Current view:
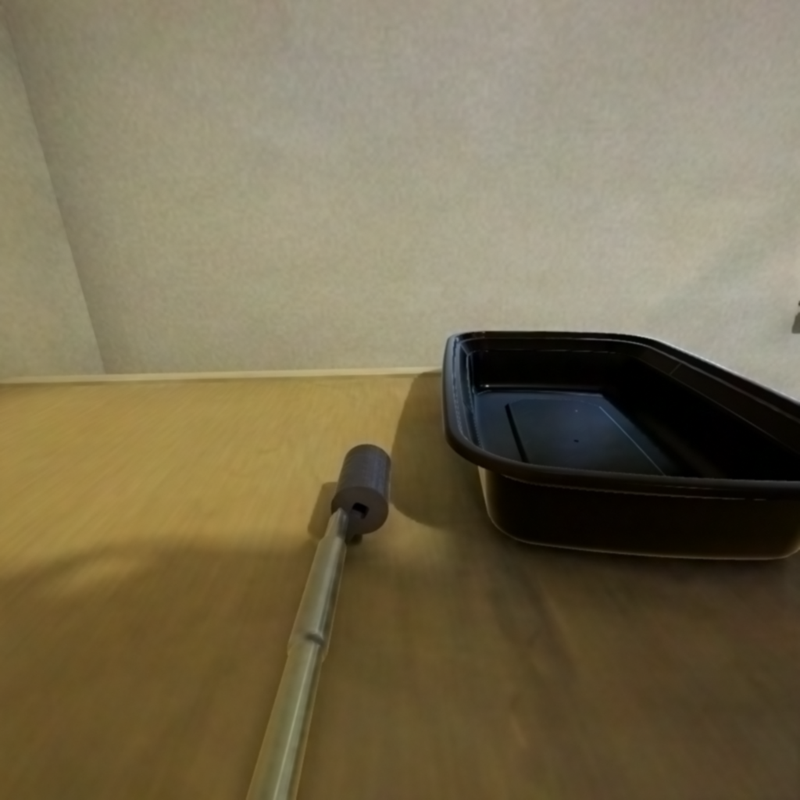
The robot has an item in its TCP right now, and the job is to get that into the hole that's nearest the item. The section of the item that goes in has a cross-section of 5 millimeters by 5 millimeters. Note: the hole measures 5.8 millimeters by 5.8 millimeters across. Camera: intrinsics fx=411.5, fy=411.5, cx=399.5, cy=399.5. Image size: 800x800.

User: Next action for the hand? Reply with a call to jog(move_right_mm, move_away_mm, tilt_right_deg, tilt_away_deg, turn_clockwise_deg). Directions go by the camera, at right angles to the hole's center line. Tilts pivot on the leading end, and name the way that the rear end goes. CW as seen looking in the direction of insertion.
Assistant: jog(6.0, 3.9, 0, 9, -14)
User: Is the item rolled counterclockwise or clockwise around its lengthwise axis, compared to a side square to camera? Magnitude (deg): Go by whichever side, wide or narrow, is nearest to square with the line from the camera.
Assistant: clockwise, 29°
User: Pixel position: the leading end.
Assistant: (341, 510)
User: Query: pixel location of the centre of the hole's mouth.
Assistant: (359, 510)
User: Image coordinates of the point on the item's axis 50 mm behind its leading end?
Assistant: (313, 623)
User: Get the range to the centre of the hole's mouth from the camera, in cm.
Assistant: 14.8 cm
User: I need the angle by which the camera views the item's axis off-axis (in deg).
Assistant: 28°
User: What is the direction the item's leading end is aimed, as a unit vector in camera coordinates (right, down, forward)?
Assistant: [-0.02, -0.21, 0.98]
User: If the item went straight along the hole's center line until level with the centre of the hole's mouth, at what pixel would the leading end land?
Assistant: (344, 498)
